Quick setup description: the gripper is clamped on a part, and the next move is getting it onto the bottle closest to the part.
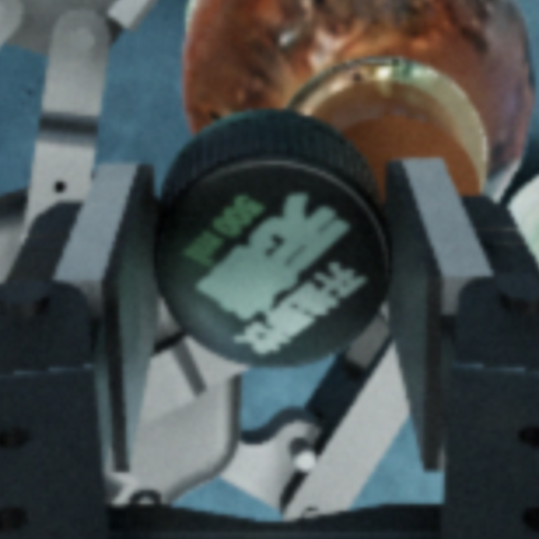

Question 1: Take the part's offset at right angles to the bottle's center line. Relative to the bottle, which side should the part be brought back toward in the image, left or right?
Right

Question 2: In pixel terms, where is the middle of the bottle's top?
(390, 200)

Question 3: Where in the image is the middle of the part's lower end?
(269, 213)

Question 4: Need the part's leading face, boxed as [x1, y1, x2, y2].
[158, 108, 381, 312]

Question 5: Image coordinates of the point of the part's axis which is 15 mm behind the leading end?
(270, 262)

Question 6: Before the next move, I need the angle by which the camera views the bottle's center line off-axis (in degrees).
24°

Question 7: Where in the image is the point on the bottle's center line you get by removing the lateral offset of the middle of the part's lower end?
(393, 211)

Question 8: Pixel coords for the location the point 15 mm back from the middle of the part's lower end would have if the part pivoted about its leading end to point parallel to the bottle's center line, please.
(270, 261)

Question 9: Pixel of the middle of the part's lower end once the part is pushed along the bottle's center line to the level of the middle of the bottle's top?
(269, 202)
